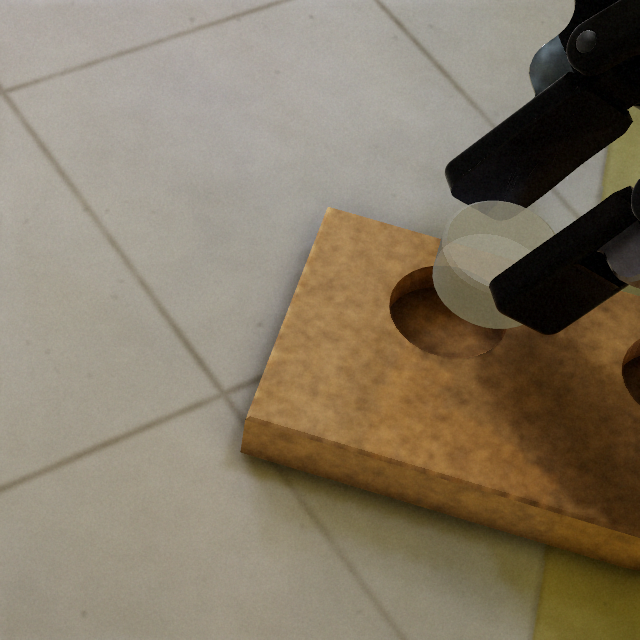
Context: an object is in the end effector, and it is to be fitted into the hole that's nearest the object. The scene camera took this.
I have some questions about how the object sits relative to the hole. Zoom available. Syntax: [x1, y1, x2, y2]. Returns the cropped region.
[270, 170, 640, 540]
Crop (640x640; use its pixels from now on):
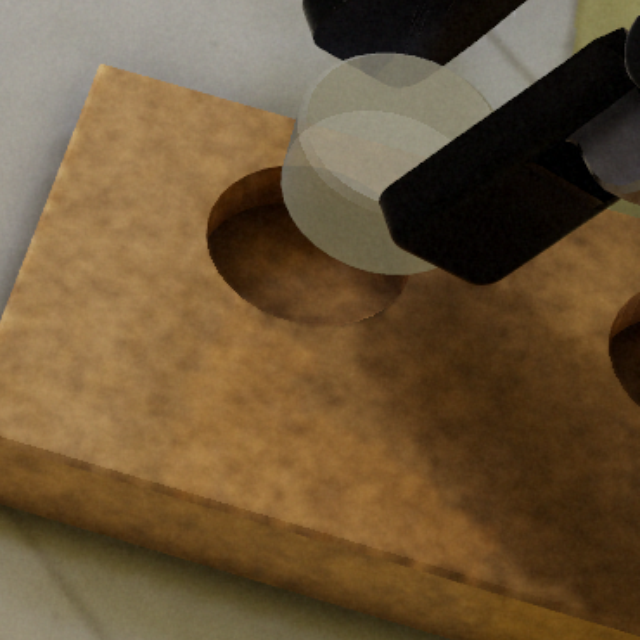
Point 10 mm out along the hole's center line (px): (323, 194)

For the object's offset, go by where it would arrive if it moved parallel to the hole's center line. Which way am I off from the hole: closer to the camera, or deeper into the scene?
Deeper into the scene.

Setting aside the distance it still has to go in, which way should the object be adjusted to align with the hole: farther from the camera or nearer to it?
Nearer
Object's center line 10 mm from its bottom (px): (398, 143)
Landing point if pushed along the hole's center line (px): (368, 237)
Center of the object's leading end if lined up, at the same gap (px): (322, 197)
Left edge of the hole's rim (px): (208, 215)
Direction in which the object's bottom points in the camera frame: [-0.12, 0.59, 0.80]

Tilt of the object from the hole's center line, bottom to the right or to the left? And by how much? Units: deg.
Left, 1 degree

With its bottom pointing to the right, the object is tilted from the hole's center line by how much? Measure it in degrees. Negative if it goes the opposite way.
-1
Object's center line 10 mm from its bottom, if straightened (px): (397, 140)
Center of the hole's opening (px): (309, 243)

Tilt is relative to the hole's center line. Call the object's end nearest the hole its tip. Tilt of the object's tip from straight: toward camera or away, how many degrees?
Away, 3°

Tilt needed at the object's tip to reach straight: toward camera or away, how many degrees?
Toward, 3°
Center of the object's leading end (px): (382, 191)
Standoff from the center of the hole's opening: 10 mm
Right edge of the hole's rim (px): (411, 272)
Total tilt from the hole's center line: 4 degrees
